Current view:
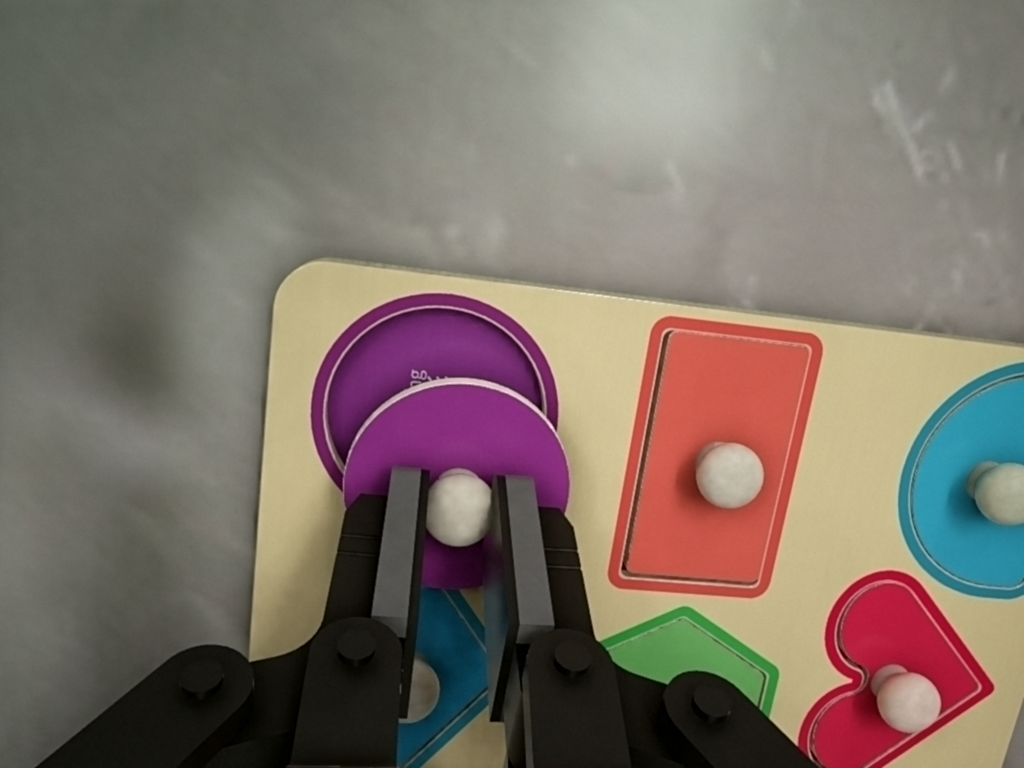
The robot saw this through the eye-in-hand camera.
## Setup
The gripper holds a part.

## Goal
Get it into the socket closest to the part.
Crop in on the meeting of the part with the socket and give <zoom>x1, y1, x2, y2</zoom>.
<zoom>210, 220, 680, 690</zoom>
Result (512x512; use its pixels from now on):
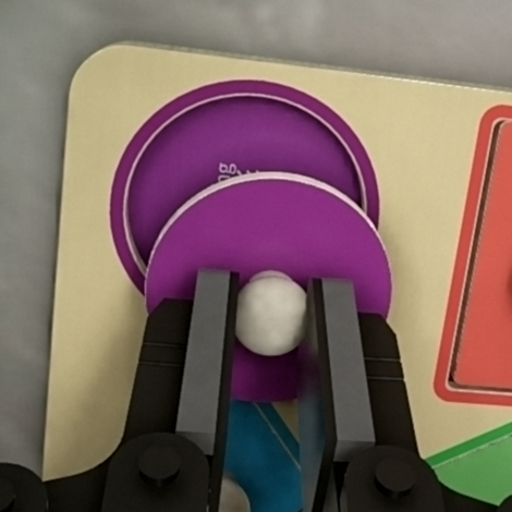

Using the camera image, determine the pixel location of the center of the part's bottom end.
(269, 287)

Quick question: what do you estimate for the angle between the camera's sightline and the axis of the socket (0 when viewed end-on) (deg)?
17°

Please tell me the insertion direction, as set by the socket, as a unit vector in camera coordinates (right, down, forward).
[-0.11, -0.25, 0.96]

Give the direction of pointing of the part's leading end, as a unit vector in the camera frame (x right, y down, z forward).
[-0.10, -0.31, 0.94]

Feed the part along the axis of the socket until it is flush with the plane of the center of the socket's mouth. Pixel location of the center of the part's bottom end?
(266, 267)

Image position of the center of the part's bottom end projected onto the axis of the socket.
(248, 230)

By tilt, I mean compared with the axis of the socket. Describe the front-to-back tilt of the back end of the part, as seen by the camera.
Leaning away from the camera

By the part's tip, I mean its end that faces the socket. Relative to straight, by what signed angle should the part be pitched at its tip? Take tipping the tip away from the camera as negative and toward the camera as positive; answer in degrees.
-4°

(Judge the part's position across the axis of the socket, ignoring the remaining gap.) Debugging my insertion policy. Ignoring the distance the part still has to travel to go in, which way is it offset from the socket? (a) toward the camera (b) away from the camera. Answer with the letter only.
b

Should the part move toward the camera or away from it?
toward

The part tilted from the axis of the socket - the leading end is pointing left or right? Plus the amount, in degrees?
Right, 1°

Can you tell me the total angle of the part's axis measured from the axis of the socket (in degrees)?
4°
